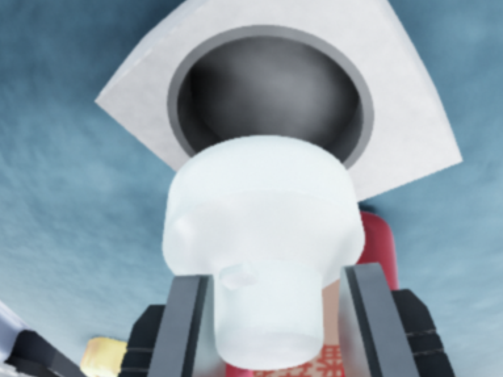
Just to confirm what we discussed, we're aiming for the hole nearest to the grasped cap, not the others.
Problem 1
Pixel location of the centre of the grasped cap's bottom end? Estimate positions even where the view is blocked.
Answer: x=261, y=203

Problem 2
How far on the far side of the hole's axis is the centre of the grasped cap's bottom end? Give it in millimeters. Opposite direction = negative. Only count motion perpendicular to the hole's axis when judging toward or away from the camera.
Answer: 11.9

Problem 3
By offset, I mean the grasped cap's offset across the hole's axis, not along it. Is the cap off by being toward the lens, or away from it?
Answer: Away from the lens, 11.9 mm.

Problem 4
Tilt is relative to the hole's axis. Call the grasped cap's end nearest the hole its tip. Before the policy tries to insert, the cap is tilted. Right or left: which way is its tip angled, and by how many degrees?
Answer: Left, 9 degrees

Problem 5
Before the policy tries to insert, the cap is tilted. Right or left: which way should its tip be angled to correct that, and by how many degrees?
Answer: Right, 9 degrees

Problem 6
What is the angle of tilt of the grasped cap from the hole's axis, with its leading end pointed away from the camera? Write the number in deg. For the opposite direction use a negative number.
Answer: -1

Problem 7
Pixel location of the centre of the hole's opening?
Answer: x=268, y=121

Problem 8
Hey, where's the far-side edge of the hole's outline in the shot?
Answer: x=258, y=185

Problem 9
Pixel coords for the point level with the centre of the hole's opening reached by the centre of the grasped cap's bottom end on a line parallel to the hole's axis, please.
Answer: x=268, y=159

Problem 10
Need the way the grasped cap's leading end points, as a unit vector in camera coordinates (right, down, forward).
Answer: [-0.07, -0.80, 0.59]

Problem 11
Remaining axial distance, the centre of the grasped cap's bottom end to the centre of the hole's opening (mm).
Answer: 14.8 mm

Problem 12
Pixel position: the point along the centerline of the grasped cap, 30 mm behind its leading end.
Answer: x=268, y=329

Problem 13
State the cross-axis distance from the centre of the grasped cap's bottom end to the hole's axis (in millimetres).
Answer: 12.0 mm
